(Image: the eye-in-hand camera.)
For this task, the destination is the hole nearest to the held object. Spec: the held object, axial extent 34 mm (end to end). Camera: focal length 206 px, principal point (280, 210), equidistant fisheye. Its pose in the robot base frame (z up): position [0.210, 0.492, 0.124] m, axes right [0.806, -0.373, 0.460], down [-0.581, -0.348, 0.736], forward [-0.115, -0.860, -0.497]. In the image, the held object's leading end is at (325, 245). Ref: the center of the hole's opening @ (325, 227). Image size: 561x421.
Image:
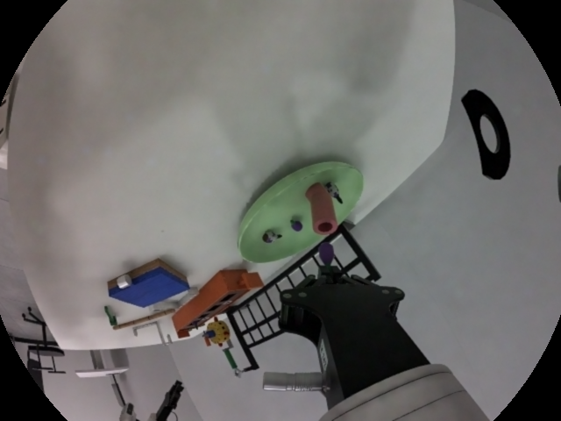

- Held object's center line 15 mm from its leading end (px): (327, 257)
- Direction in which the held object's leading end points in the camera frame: [0.04, -0.71, 0.70]
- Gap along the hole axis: 28.0 mm
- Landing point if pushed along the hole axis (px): (322, 224)

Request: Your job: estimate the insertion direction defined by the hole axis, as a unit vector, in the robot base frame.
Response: [0.36, -0.37, -0.86]

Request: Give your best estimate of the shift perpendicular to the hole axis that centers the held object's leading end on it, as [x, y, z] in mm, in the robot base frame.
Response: [0.4, -5.3, 2.4]

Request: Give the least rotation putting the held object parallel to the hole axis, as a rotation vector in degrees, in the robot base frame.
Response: [0, 0, 0]

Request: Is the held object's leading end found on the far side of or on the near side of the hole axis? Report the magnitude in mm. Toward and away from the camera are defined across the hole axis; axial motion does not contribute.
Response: 5.4 mm to the near side

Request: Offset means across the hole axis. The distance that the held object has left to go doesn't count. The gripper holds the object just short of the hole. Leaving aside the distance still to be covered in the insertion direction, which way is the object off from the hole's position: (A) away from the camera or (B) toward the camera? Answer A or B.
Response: B
